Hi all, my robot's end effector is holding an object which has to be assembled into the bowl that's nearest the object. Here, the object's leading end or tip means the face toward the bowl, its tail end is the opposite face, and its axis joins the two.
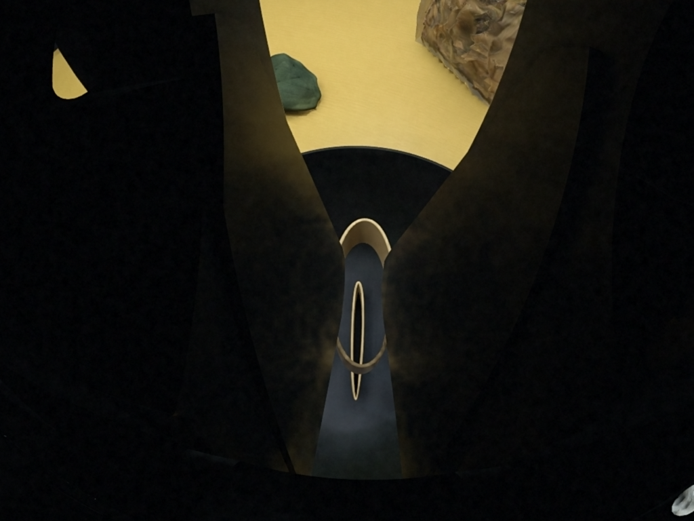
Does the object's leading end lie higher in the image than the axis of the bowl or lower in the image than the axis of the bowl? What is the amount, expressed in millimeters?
7 mm higher

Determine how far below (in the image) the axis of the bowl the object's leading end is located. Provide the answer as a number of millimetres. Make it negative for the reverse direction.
-7

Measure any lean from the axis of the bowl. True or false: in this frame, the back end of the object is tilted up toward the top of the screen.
True

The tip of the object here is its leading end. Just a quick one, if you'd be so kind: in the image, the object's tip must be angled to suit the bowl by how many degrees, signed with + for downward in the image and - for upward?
-5.9°

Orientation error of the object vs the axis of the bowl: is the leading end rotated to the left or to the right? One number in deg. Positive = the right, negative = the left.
-0.7

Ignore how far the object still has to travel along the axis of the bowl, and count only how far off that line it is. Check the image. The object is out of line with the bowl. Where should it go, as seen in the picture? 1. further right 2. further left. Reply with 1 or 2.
2

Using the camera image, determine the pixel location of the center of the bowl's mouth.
(359, 323)

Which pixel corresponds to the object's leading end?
(361, 302)

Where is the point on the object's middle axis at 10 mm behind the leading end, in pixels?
(362, 292)

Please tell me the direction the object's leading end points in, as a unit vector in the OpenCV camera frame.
[0.00, 0.47, 0.88]

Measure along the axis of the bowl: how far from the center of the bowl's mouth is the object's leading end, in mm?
Can't tell exactly from nearly end-on: probably 0 to 8 mm. A look from the side would help.

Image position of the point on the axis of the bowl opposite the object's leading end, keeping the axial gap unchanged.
(360, 321)

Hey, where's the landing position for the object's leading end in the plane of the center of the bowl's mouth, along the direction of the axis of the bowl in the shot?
(361, 304)

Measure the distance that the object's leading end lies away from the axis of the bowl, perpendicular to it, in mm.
7
